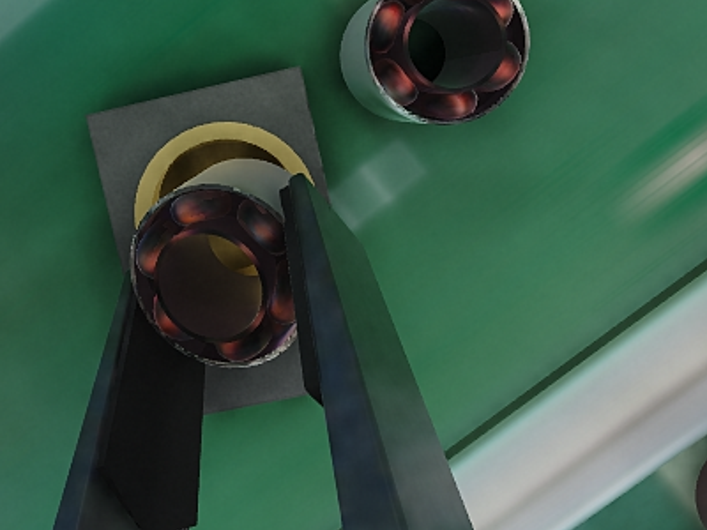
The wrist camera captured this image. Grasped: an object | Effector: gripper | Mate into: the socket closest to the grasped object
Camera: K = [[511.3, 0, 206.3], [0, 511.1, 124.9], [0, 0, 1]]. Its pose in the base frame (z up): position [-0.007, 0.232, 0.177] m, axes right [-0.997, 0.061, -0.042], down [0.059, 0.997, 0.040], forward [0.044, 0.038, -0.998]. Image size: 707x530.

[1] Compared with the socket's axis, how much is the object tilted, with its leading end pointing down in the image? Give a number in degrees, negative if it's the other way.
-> -5
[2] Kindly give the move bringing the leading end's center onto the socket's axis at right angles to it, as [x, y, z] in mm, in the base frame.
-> [6.4, -4.6, 0.0]
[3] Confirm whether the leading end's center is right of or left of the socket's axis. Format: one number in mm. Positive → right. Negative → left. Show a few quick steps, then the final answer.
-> Leading end at [248, 233], socket at [226, 213]
Gap along the axis ≈ 7.1 mm
Pushed straight in, it lands at [247, 227]
Its miss has a component of 21.8 px right
Scale that way ≈ 3.25 px/mm
Offset = 21.8 / 3.25 = 6.7 mm
=> +6.7
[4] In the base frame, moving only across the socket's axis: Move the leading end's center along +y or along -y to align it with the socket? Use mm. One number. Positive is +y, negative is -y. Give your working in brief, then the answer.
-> Move right ≈ -6.7 mm, along [-1.00, 0.06, 0.00]
Move down in the image ≈ -4.2 mm, along [0.06, 1.00, 0.00]
y: -6.7 × 0.06 + -4.2 × 1.0 = -4.6 mm
=> -4.6
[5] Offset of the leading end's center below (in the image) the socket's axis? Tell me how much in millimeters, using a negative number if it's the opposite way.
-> +4.2
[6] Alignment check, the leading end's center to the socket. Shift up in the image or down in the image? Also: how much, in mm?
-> Up, 4.2 mm
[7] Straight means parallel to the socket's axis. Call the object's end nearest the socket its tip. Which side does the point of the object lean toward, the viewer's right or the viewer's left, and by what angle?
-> The viewer's right, 16°
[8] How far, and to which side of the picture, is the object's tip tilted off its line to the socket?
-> 16° to the right
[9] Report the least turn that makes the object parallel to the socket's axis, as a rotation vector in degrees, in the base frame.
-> [4, -17, 0]
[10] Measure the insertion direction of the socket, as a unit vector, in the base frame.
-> [0.00, 0.00, -1.00]
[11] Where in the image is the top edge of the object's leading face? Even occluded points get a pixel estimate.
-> [247, 157]
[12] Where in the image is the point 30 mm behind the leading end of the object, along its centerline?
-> [218, 274]
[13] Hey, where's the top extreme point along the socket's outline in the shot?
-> [226, 138]
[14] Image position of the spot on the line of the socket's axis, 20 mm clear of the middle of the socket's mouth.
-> [225, 229]
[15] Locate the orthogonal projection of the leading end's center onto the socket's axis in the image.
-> [225, 219]
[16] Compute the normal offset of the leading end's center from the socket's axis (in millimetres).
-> 7.9 mm
